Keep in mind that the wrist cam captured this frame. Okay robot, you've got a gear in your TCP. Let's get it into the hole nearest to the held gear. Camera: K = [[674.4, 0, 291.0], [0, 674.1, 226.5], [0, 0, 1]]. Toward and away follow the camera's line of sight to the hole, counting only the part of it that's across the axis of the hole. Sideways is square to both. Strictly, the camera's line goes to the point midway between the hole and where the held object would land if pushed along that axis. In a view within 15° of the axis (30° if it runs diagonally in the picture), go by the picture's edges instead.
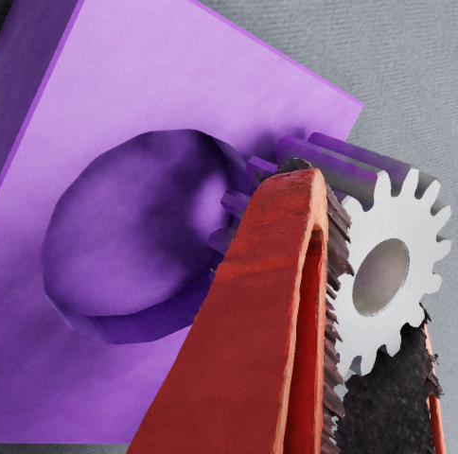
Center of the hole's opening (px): (161, 242)
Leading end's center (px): (289, 230)
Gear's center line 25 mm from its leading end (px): (379, 276)
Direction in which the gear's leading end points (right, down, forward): [-0.66, -0.33, 0.67]
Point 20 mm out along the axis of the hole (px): (214, 293)
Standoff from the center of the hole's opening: 6 mm
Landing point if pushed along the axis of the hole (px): (273, 219)
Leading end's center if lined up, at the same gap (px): (175, 256)
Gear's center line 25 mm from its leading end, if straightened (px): (369, 289)

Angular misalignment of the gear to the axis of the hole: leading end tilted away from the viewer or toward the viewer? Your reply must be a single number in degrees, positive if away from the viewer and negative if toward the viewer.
0

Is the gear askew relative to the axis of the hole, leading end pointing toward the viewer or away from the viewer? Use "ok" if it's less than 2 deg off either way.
ok

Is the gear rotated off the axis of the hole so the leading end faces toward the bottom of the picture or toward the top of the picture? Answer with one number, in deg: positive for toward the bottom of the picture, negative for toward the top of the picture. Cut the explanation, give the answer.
7

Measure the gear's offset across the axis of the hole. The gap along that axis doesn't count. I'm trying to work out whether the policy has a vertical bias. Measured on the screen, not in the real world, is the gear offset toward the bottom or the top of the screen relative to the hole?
Top

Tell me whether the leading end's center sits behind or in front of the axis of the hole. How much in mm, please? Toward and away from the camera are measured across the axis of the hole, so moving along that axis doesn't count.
Behind, 19 mm

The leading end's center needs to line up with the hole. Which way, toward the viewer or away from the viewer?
Toward
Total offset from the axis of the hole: 26 mm
